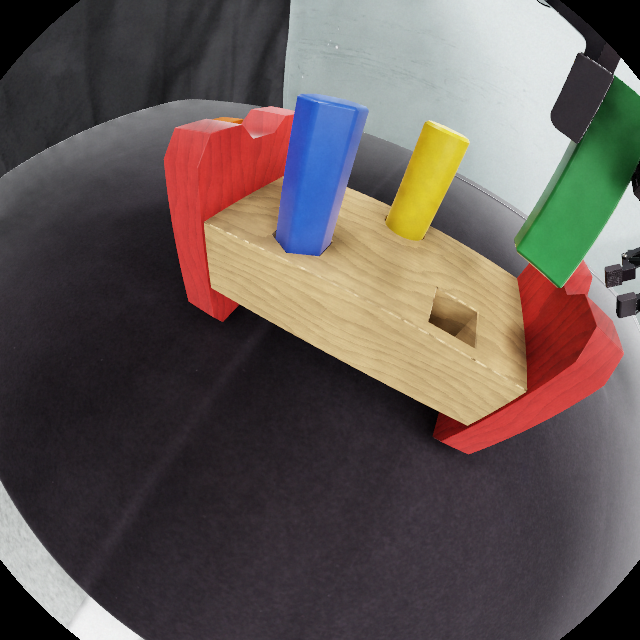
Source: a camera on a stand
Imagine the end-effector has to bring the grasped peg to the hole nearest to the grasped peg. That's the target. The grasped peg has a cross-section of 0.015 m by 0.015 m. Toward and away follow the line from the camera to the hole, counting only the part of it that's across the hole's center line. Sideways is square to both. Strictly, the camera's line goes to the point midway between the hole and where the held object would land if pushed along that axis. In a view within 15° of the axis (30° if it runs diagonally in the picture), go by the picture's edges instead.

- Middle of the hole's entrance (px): (455, 316)
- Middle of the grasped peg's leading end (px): (535, 263)
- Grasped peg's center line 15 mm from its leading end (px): (566, 217)
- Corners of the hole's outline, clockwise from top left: (437, 287), (478, 311), (475, 348), (428, 321)
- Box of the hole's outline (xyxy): [428, 287, 478, 348]
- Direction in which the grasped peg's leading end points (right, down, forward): [-0.31, 0.69, 0.66]
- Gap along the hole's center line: 25.2 mm
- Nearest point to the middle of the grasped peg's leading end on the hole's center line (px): (507, 250)
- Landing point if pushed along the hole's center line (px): (482, 323)
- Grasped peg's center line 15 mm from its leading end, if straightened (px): (568, 219)
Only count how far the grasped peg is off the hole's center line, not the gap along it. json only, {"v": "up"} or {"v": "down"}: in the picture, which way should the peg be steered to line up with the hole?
{"v": "up"}
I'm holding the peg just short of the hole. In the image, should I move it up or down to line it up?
up
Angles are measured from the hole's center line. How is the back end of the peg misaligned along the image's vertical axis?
Tilted up
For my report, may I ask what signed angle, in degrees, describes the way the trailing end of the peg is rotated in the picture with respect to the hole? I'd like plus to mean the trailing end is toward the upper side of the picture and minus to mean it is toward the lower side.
+2°
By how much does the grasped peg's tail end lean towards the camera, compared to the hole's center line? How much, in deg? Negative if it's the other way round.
-11
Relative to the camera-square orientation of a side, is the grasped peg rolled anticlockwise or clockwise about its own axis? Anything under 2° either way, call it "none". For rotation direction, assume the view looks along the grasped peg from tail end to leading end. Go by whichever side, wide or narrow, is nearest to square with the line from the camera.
Anticlockwise
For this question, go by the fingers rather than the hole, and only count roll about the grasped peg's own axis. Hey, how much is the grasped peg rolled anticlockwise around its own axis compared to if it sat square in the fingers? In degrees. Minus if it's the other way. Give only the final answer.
2
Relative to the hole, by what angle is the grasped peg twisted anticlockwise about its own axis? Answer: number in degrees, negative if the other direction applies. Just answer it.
-13
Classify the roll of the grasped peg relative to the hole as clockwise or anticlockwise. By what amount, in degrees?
Clockwise, 13°
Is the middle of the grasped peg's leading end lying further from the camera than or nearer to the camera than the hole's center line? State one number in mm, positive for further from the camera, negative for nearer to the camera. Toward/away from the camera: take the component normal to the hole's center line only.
7.3
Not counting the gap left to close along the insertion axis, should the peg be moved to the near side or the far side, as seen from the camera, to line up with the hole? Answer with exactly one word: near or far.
near
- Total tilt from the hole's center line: 11°
